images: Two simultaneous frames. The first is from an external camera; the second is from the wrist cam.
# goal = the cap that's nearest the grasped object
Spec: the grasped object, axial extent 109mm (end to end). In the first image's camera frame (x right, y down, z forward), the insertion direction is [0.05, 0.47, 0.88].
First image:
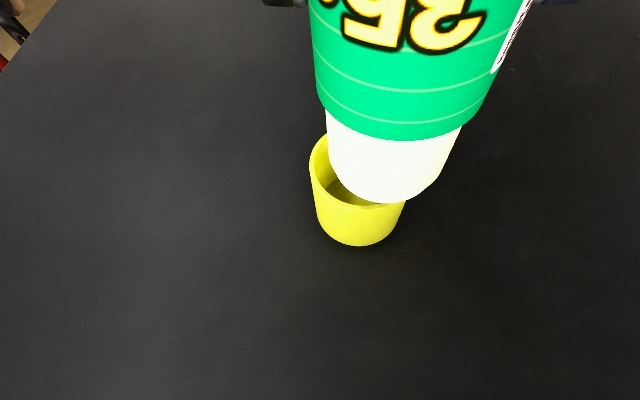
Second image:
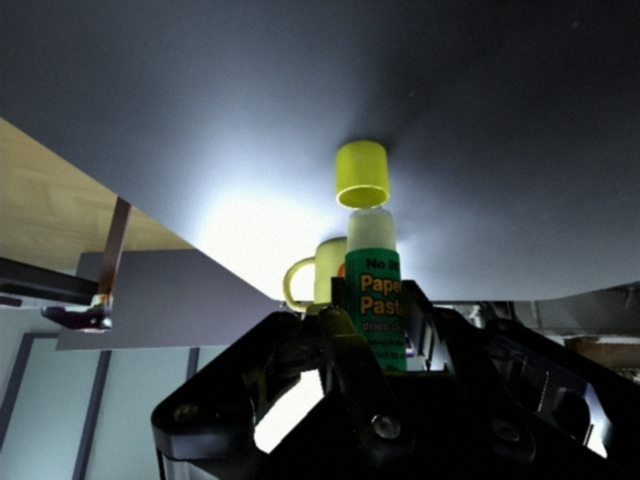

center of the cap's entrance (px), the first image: (362, 162)
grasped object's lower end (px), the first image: (383, 161)
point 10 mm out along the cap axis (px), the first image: (365, 140)
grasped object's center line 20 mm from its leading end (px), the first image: (394, 98)
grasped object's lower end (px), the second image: (370, 216)
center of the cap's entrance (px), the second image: (362, 198)
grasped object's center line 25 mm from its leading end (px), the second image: (371, 257)
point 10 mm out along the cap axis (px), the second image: (363, 214)
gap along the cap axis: 8.9 mm
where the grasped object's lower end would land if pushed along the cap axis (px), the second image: (369, 202)
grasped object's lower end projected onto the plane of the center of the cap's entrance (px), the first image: (379, 180)

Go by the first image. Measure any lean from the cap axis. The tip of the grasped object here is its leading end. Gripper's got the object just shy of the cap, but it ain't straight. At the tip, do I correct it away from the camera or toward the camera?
Away

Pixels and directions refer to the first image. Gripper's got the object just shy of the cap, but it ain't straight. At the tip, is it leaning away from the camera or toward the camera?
Toward

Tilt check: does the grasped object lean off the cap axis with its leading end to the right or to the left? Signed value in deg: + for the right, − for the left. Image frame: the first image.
+1

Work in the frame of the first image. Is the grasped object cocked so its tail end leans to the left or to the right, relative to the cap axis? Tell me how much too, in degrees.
1° left

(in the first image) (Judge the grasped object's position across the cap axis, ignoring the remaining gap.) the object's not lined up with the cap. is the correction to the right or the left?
to the left

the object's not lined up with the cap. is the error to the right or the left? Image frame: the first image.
to the right

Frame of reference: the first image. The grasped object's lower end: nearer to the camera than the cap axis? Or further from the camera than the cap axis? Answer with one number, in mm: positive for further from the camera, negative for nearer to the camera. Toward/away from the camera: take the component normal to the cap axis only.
-5.1

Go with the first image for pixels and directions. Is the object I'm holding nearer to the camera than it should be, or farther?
It's nearer than it should be.
